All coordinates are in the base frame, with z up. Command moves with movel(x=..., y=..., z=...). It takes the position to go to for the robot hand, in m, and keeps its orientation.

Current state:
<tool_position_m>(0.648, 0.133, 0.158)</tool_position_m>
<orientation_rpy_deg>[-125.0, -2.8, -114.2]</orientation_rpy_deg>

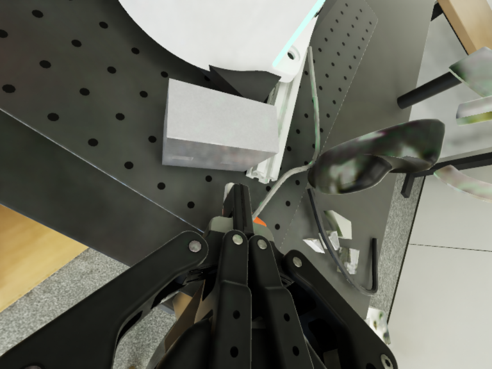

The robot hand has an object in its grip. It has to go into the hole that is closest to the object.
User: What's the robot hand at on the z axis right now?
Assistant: 0.158

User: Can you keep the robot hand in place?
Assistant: movel(x=0.648, y=0.133, z=0.158)
